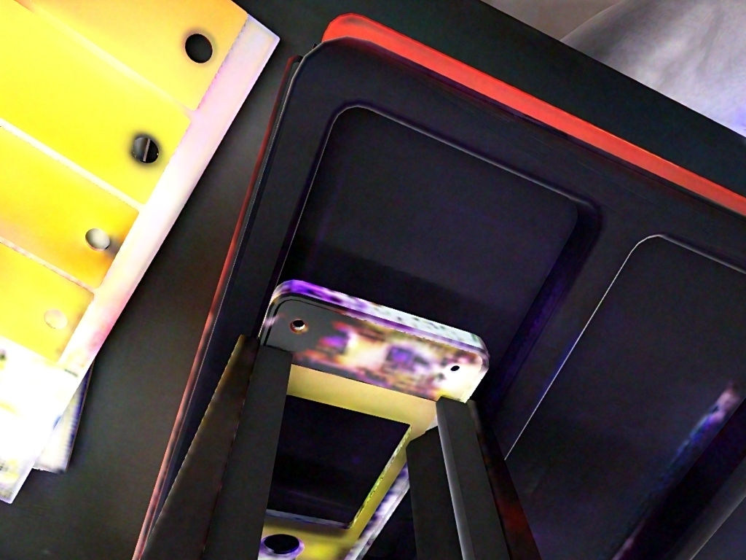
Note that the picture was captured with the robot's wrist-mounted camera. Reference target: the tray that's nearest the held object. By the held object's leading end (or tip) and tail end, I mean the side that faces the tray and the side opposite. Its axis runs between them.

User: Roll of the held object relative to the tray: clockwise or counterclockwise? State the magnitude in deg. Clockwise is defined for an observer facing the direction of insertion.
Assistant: Counterclockwise, 1°
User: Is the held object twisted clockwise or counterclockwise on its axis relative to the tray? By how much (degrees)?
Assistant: Counterclockwise, 1°
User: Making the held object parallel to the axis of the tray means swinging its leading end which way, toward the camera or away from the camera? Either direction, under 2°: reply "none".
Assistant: Away
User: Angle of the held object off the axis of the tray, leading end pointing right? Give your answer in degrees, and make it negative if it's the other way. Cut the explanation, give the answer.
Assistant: -1
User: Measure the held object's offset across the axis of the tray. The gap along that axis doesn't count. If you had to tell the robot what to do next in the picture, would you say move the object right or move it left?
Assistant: I'd say move it right.
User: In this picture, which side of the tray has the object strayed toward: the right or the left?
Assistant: It has strayed toward the left.
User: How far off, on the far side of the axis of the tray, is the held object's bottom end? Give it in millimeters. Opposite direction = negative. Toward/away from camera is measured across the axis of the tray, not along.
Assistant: 11.3
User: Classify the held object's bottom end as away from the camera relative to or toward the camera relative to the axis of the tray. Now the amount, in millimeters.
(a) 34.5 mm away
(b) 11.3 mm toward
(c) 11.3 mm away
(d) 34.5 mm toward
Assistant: c
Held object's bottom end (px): (319, 455)
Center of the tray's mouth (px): (372, 398)
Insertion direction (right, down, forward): [-0.05, -0.33, 0.94]
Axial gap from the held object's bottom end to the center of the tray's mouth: 10.6 mm
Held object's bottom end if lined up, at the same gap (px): (374, 420)
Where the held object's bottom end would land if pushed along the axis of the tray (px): (321, 430)
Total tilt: 10°
